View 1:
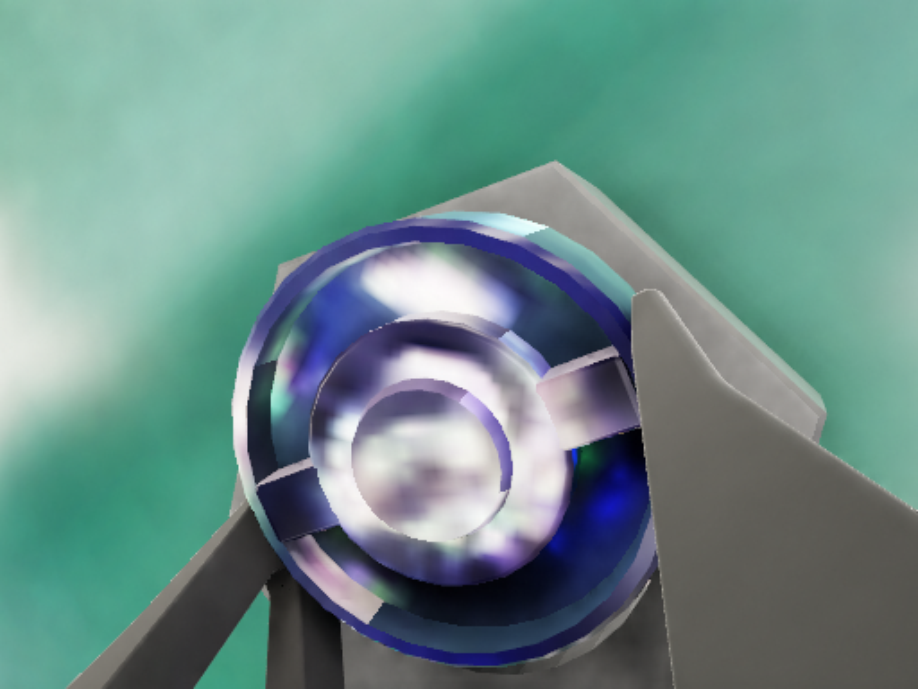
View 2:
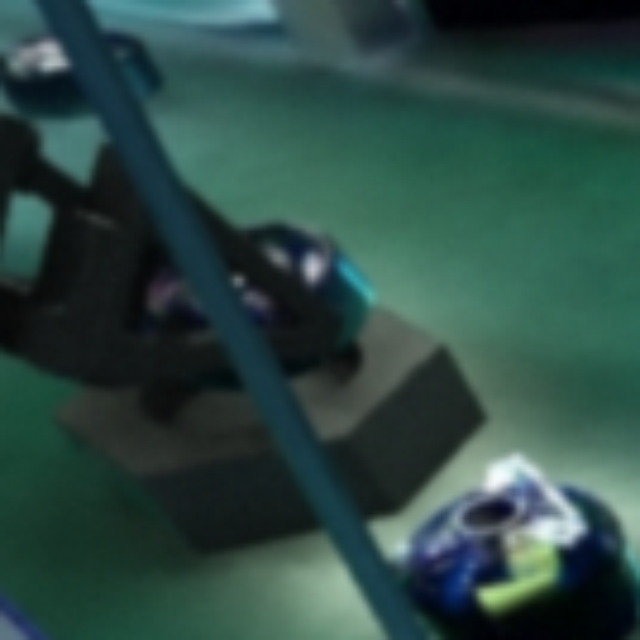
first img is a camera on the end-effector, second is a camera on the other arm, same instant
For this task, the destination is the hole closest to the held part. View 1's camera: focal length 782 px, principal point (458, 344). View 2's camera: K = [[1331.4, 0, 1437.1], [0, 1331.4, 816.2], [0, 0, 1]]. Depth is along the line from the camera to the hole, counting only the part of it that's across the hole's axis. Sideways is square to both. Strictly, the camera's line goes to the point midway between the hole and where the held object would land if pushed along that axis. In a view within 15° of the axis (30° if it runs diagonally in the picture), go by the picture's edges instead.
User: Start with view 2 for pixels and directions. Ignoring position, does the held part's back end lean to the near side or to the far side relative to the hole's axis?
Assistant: near side
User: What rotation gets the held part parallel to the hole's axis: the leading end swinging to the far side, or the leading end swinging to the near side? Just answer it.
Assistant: near side
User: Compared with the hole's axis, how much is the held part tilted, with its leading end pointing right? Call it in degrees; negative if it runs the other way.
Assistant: 11
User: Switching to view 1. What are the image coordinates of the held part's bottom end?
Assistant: (474, 416)
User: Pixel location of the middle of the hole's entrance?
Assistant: (475, 488)
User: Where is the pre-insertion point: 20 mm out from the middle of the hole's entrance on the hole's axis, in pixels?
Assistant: (429, 514)
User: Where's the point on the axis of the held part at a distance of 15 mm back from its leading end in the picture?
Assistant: (443, 447)
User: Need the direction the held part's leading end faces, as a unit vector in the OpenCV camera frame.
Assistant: [0.31, -0.21, 0.93]
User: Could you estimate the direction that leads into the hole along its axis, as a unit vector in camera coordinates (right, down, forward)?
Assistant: [0.39, -0.03, 0.92]
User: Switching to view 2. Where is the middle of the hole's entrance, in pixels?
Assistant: (253, 376)
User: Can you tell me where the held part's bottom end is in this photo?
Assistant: (278, 328)
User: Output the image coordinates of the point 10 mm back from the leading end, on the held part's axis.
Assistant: (255, 305)
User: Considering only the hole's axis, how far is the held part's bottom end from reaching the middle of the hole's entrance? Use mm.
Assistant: 16.2 mm
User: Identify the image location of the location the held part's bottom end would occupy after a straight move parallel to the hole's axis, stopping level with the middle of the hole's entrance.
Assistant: (307, 370)
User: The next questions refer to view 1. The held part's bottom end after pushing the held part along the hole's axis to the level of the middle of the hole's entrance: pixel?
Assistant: (507, 405)
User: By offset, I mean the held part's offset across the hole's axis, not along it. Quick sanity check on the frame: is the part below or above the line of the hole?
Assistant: Above
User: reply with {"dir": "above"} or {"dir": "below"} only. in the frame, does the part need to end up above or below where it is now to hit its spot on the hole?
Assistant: {"dir": "below"}
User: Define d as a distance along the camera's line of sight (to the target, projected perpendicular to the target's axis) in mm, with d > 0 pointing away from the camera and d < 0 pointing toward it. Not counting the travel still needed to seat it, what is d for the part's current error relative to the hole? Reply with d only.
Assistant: -12.3
